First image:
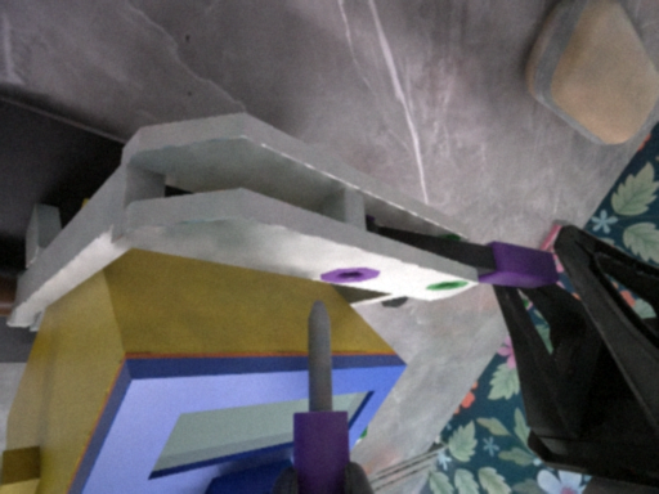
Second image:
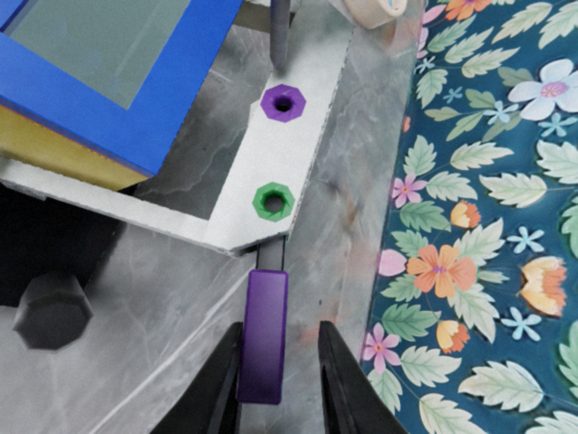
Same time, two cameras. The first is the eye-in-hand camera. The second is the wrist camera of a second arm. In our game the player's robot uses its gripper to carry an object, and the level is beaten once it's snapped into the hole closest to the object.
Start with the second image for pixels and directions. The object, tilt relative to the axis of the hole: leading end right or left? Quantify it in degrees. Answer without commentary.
4.3° left
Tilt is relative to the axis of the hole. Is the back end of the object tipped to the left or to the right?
right
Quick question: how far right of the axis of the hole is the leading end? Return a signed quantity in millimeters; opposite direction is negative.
-1.9
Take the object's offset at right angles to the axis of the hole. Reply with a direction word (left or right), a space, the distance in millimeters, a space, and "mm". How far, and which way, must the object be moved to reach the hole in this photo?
right 1.9 mm
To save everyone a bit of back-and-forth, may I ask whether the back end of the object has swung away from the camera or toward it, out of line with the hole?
Away
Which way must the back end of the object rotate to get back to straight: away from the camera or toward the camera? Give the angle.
Toward the camera, 3.9°
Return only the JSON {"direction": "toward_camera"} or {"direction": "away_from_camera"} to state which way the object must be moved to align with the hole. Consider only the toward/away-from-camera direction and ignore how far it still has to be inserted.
{"direction": "toward_camera"}
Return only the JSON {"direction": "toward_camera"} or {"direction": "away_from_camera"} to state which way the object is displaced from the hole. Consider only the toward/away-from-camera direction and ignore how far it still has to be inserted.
{"direction": "away_from_camera"}
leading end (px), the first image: (318, 301)
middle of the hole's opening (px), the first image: (350, 275)
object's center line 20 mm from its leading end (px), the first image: (320, 377)
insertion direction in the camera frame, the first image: [-0.06, -0.95, 0.32]
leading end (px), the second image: (277, 68)
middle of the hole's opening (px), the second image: (283, 102)
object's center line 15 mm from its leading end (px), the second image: (279, 27)
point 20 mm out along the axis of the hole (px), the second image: (282, 59)
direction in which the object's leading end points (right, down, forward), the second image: [-0.08, 0.35, 0.93]
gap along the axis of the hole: 7.3 mm
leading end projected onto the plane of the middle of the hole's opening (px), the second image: (277, 83)
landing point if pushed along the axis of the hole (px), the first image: (317, 275)
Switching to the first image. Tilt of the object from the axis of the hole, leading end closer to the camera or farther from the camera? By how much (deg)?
5.6° farther
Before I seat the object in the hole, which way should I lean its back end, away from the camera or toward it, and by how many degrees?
Away from the camera, by 5.6 degrees.
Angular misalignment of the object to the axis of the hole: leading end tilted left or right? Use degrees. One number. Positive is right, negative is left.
1.4
